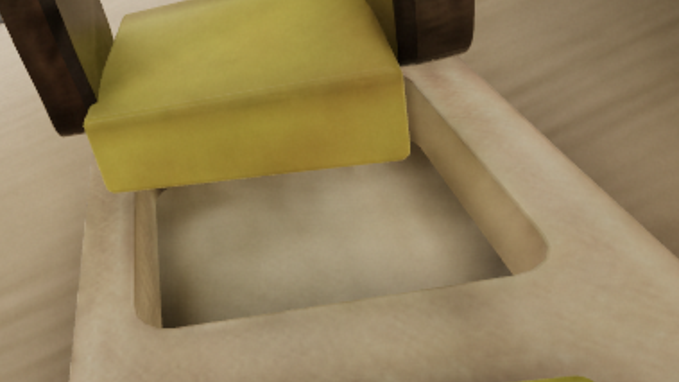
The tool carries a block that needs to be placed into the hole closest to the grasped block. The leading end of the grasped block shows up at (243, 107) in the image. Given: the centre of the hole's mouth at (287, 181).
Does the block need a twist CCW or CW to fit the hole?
It needs an 8° twist CCW.
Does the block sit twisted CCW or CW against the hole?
It sits twisted 8° CW.
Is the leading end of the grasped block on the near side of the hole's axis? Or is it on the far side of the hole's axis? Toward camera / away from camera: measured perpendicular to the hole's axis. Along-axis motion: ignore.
far side
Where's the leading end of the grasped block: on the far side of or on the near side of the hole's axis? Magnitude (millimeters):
7.9 mm to the far side
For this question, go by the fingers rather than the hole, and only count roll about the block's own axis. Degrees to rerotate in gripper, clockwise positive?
-6°
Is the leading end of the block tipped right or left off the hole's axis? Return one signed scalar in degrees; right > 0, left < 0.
-1
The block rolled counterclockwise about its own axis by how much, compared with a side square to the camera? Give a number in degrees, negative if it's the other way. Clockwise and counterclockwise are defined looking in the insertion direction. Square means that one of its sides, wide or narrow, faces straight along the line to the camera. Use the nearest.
-6
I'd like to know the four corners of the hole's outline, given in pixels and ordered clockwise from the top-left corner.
(132, 135), (400, 67), (571, 265), (134, 333)
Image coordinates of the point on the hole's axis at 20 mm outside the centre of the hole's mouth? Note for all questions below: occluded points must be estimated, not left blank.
(252, 41)
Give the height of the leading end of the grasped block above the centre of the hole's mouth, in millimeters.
7.0
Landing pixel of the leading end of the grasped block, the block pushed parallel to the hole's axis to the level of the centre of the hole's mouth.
(255, 150)
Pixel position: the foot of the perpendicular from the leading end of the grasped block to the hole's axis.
(275, 135)
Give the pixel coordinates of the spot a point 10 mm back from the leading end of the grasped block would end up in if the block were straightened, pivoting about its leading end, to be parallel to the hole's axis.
(226, 41)
